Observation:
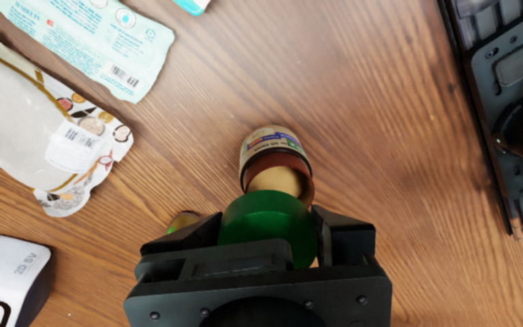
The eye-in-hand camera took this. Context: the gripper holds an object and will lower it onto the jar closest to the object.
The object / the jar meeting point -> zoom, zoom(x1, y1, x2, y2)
zoom(170, 130, 330, 290)
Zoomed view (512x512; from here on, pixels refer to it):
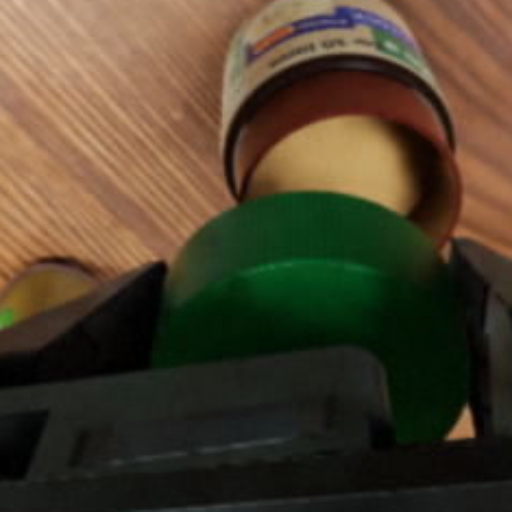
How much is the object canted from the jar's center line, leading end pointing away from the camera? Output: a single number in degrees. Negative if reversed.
1
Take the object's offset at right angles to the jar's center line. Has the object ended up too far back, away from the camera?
Yes
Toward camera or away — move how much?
5 mm toward the camera.
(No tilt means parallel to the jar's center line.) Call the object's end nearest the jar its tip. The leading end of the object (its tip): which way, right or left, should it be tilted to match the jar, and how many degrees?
Left, 4°
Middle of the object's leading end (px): (308, 311)
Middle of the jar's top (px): (350, 207)
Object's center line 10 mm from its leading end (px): (308, 343)
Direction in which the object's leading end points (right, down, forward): [0.00, -0.48, 0.88]
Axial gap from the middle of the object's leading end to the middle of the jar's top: 30 mm
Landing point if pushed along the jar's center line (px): (298, 231)
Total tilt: 4°
